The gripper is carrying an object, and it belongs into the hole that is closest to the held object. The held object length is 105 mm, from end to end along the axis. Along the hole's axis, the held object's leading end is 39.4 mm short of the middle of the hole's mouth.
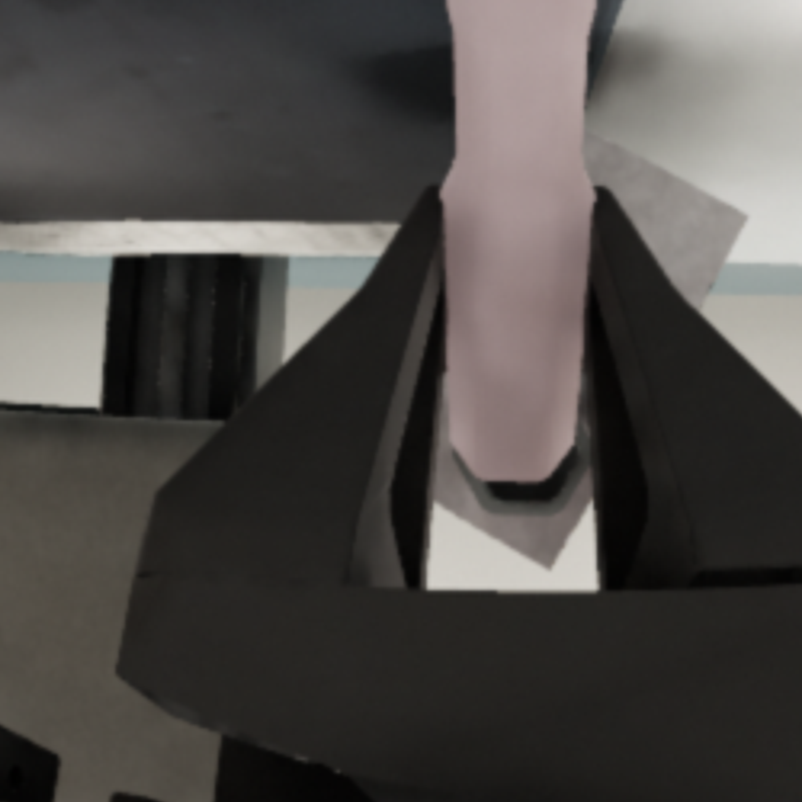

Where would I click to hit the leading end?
[512, 443]
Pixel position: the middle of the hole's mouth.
[522, 451]
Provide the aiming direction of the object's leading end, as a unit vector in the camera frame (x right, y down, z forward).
[0.00, 0.79, 0.61]
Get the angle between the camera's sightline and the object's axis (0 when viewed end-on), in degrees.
42°
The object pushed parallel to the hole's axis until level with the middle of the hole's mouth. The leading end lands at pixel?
[521, 451]
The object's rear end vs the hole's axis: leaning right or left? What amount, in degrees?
Right, 3°
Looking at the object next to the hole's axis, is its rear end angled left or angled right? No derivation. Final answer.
Right
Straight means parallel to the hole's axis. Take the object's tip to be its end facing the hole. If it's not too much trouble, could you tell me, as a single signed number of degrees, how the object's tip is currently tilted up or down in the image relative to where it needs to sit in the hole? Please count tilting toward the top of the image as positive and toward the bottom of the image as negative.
-40°
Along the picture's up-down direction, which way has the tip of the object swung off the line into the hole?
Downward
